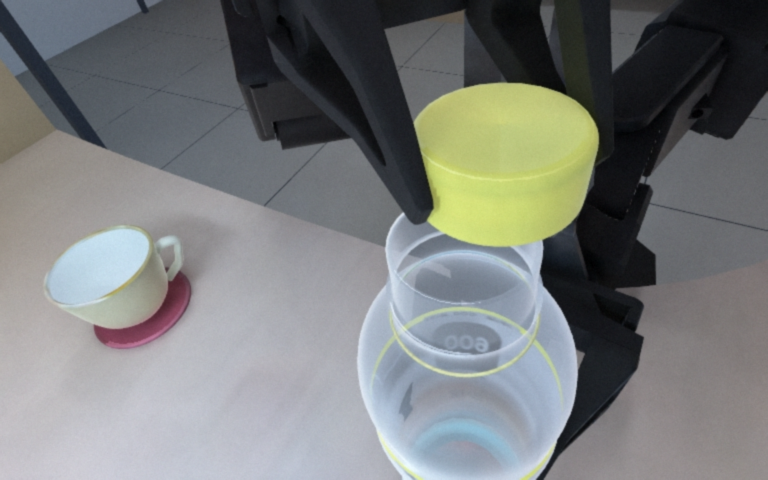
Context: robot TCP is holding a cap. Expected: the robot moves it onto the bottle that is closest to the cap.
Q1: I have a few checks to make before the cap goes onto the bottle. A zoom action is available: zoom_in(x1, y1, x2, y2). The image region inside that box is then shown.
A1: zoom_in(310, 10, 710, 410)
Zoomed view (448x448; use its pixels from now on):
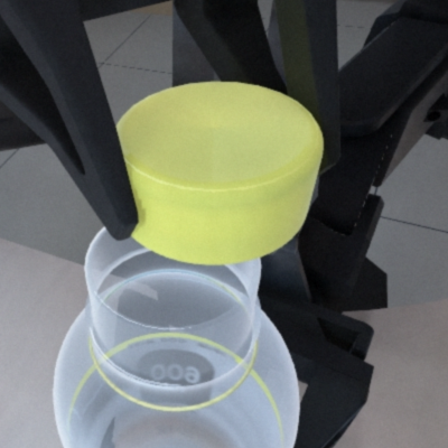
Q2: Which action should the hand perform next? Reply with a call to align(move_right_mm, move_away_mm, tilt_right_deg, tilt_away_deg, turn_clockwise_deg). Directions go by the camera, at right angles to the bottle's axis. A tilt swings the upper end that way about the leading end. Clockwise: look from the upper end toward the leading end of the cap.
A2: align(-7.4, -15.7, 0, -2, 0)
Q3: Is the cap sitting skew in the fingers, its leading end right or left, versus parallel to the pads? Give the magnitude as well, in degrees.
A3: 0°
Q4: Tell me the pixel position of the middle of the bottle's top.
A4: [170, 259]
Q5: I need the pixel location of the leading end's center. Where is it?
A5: [207, 198]
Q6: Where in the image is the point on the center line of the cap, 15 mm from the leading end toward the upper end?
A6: [211, 141]
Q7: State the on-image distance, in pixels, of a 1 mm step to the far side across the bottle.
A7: 3.5
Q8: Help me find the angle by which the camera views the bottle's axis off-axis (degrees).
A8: 42°
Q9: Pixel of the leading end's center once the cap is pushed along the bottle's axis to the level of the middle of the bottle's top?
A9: [206, 210]
